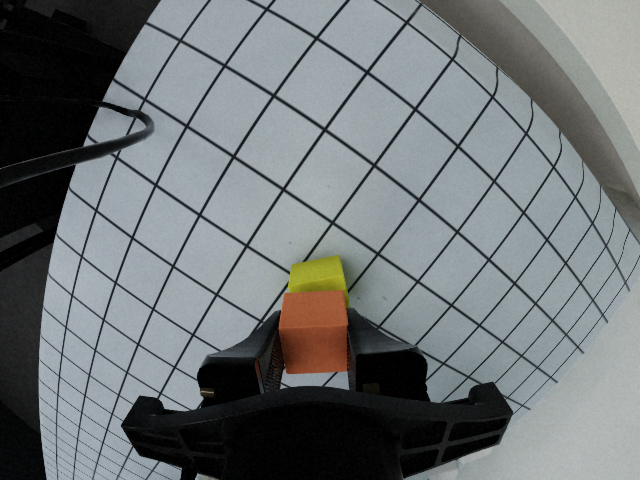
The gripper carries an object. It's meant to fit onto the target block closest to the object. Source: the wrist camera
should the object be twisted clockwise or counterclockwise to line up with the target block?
counterclockwise
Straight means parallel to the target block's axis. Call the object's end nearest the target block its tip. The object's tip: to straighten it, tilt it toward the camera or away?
Away, by 5°.
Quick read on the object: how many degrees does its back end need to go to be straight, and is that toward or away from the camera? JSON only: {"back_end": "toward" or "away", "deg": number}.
{"back_end": "toward", "deg": 5}
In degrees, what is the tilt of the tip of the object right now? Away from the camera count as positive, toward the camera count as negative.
-5°
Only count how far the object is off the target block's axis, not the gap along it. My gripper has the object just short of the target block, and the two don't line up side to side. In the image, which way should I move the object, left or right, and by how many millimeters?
Right, 3.9 mm
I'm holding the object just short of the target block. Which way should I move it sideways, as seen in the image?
Right.
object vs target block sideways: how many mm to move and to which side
3.9 mm, right
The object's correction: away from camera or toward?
Toward the camera.
